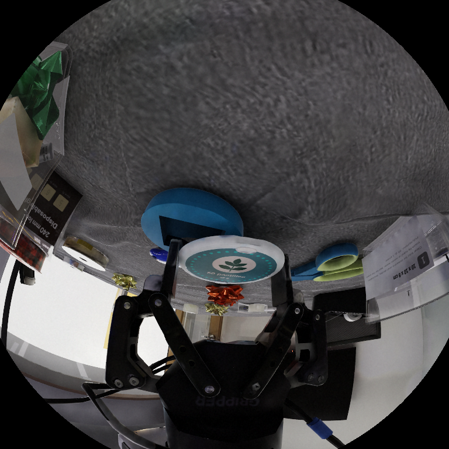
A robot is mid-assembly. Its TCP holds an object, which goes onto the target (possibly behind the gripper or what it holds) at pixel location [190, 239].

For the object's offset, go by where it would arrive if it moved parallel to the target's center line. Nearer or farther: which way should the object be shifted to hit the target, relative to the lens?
Nearer

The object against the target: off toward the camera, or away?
away

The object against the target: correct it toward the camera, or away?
toward the camera

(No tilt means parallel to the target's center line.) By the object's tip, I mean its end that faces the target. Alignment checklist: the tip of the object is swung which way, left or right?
left

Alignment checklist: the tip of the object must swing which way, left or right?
right

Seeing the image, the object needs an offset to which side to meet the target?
The left

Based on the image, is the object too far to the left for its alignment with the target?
No
